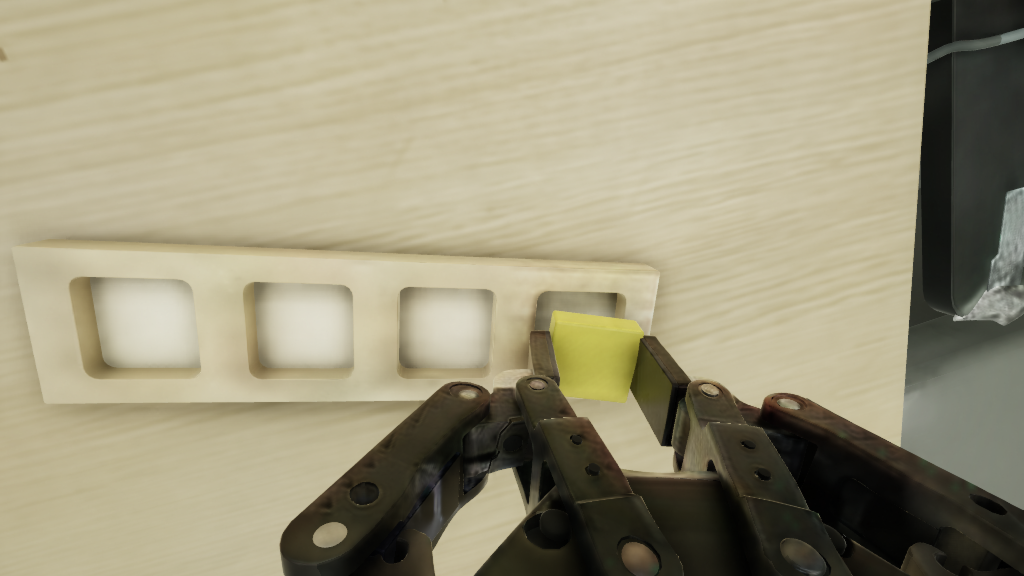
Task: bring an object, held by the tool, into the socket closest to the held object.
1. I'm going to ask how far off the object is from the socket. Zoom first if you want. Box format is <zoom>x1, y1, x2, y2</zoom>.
<zoom>470, 270, 660, 460</zoom>
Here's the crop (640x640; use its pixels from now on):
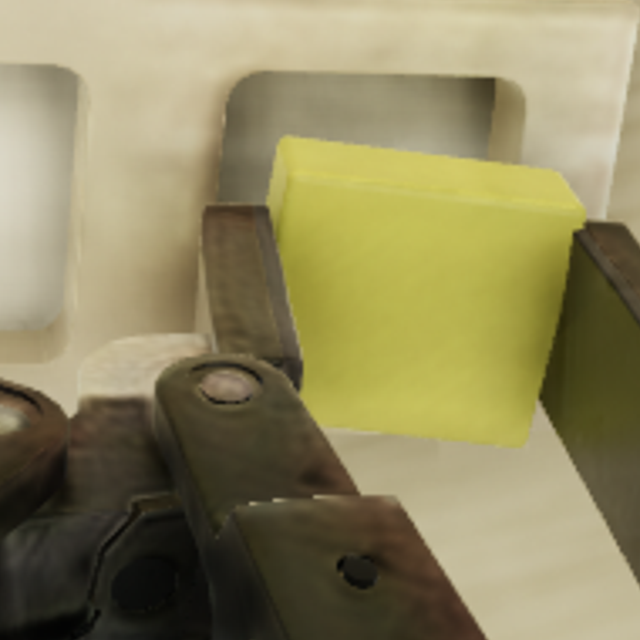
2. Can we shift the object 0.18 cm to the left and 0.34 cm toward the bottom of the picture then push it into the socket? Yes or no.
No. That move goes the wrong way. Swing the object's rear end 7 degrees to the right and 3 degrees toward the top of the picture, pivoting on its leading end. Roll it 4 degrees anticlockwise, as seen from its rear end. Shift the object 0.18 cm to the left and 0.34 cm toward the top of the picture. Then push it straight in.
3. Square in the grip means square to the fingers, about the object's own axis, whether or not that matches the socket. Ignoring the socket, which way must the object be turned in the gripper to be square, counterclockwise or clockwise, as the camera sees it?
It must be turned counterclockwise in the gripper.
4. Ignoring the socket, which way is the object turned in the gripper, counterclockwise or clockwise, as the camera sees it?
It's turned clockwise in the gripper.
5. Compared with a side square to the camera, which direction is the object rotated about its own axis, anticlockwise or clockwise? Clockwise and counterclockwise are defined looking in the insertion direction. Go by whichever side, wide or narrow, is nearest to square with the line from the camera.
clockwise
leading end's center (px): (393, 270)
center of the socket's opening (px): (364, 223)
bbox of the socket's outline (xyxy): [200, 68, 532, 366]
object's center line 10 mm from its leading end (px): (411, 313)
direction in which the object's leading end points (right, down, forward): [-0.03, -0.32, 0.95]
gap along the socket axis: 0.58 cm
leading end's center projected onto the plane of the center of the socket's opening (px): (378, 250)
